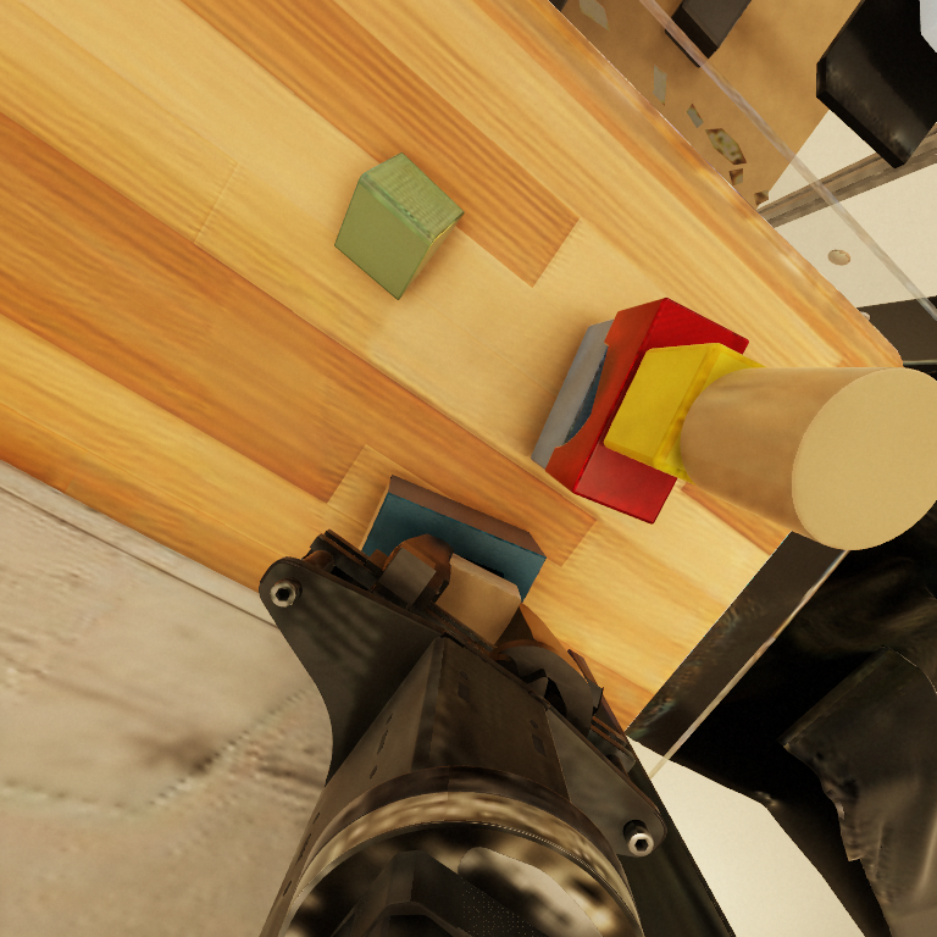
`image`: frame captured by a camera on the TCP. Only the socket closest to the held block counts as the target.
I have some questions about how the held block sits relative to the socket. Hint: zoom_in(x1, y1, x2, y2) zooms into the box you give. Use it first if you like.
zoom_in(330, 510, 540, 720)
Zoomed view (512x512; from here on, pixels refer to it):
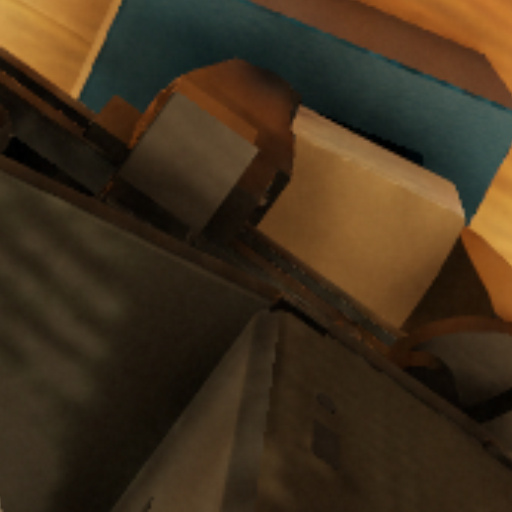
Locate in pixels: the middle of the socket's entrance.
(295, 206)
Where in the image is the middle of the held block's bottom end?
(328, 225)
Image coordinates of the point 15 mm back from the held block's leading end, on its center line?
(326, 267)
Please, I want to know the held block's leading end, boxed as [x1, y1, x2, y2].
[198, 96, 458, 352]
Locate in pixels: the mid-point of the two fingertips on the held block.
(340, 207)
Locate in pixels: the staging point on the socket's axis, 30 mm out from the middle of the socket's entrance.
(313, 326)
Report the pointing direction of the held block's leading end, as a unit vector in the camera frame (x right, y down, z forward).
[0.01, -0.07, 1.00]
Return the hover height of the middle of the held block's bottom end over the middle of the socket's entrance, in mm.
5.5 mm
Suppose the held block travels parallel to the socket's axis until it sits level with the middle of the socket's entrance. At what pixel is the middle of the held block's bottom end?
(324, 206)
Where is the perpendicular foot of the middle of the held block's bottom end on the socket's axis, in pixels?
(298, 224)
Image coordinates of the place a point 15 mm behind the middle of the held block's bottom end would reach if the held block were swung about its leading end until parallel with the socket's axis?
(340, 283)
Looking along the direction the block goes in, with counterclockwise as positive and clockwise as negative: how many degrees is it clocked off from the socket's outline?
-2.4°
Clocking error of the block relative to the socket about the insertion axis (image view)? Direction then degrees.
CW 2.4 deg
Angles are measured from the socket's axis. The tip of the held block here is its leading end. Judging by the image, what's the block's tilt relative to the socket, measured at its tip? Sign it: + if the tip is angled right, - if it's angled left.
5.7°
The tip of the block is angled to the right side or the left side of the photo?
It is angled to the right side.
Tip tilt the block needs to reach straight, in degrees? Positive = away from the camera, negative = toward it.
-10.2°
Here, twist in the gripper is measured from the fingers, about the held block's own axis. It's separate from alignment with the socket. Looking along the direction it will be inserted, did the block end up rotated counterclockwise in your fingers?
Yes
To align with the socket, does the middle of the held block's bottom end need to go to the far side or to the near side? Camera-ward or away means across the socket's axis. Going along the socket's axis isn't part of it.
near side
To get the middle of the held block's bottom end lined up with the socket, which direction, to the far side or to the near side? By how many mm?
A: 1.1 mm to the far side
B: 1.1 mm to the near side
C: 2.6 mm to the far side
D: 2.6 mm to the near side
B
